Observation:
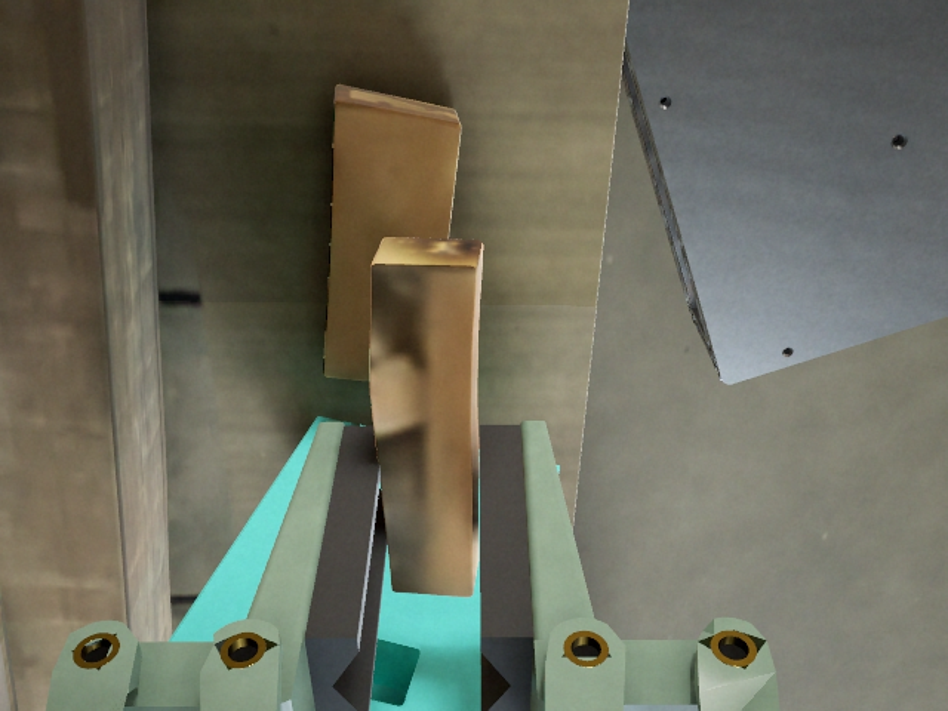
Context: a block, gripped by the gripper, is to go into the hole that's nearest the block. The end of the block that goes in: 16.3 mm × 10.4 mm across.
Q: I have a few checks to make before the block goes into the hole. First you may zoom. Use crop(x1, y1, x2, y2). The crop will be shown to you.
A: crop(160, 131, 740, 711)
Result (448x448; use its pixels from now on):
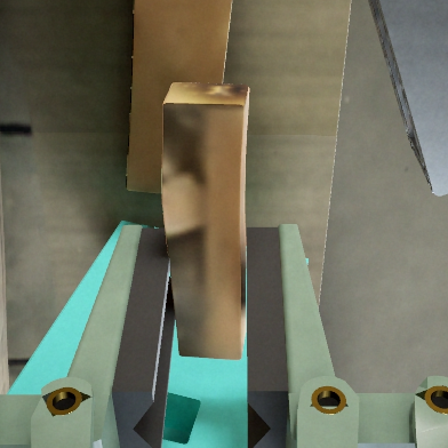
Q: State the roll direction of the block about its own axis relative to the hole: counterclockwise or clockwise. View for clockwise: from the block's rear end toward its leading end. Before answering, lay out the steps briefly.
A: Across its leading end, its midline runs from (181, 342) to (244, 348)
Matched to the hole, that would run from (182, 340) to (243, 350)
So it's rolled about 4° counterclockwise
Answer: counterclockwise
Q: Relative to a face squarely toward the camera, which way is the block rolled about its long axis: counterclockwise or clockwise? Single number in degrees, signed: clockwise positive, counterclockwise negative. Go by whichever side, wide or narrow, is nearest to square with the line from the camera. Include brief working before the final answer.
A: Across its leading end, its midline runs from (181, 342) to (244, 348)
Square to the camera, that would run from (181, 346) to (244, 343)
So it's rolled about 12° clockwise
Answer: 12
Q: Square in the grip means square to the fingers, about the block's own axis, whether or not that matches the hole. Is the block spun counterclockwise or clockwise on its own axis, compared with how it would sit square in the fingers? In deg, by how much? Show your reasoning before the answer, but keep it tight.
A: Across its leading end, its midline runs from (181, 342) to (244, 348)
Square in the fingers, that would run from (181, 345) to (244, 345)
So it's rolled about 8° clockwise
Answer: clockwise, 8 degrees
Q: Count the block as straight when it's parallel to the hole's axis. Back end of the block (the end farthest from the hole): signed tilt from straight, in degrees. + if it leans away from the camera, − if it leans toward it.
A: -3°
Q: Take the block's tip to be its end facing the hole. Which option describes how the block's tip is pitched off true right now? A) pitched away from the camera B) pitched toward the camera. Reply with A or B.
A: A
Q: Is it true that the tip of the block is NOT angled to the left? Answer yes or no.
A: yes
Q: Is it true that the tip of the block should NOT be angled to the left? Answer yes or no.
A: no
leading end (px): (212, 345)
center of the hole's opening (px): (155, 412)
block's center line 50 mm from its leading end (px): (206, 181)
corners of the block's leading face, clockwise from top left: (186, 327), (247, 333), (241, 363), (177, 357)
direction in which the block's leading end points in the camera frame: [0.01, 0.84, 0.54]
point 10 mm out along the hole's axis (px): (157, 385)
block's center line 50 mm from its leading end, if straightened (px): (229, 176)
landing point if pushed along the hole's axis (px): (206, 414)
